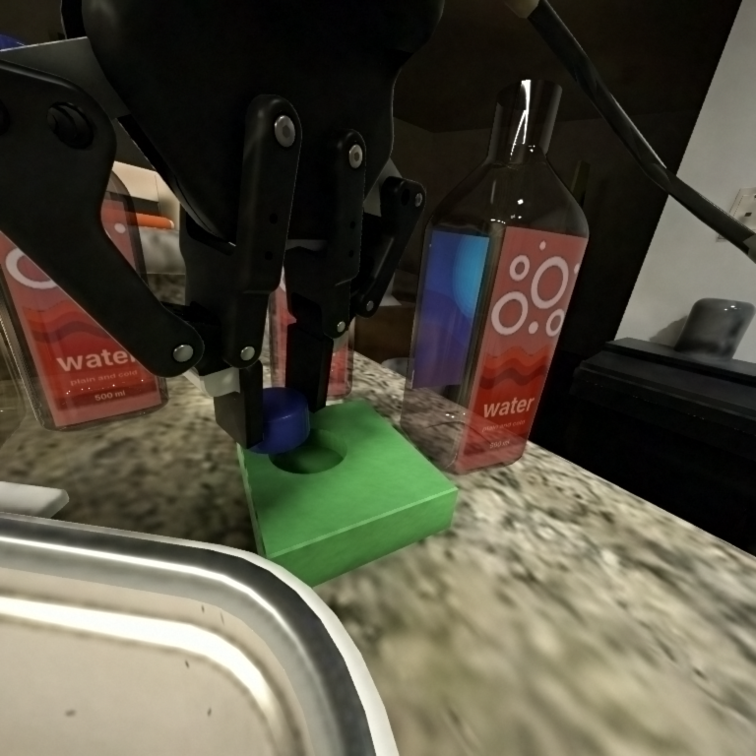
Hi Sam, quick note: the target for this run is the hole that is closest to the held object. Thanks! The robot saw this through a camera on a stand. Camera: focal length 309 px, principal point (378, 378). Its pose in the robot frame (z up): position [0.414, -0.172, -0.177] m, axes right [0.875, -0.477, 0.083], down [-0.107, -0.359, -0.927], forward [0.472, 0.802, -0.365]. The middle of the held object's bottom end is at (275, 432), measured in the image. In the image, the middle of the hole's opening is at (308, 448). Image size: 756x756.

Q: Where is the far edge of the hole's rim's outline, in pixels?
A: (306, 428)
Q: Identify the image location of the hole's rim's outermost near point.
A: (311, 473)
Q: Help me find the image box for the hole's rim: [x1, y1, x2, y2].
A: [268, 428, 347, 474]
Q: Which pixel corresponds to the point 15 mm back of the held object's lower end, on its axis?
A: (273, 404)
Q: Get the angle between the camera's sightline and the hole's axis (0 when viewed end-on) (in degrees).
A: 55°
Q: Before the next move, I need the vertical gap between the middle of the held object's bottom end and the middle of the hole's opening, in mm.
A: 3.4 mm
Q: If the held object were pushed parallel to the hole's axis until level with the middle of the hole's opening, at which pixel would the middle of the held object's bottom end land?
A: (276, 438)
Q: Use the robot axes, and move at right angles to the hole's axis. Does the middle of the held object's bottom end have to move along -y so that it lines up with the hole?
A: Yes
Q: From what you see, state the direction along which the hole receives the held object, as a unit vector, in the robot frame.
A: [0.00, 0.00, -1.00]
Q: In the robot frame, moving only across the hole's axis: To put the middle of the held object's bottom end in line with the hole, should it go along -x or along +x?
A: +x
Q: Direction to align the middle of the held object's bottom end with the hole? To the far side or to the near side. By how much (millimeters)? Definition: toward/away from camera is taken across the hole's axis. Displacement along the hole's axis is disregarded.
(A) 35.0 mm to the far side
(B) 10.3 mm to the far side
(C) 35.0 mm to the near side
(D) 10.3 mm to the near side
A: D
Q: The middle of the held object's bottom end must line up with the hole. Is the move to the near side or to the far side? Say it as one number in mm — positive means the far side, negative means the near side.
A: -10.3
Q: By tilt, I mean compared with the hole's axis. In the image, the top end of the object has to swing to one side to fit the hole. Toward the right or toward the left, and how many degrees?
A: Toward the right, 2°
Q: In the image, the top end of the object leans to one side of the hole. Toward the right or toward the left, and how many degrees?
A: Toward the left, 2°
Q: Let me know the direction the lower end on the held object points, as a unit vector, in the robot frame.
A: [0.05, 0.06, -1.00]
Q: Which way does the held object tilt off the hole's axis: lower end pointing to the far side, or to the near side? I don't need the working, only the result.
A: Far side
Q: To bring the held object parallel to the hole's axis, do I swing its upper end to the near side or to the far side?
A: Far side
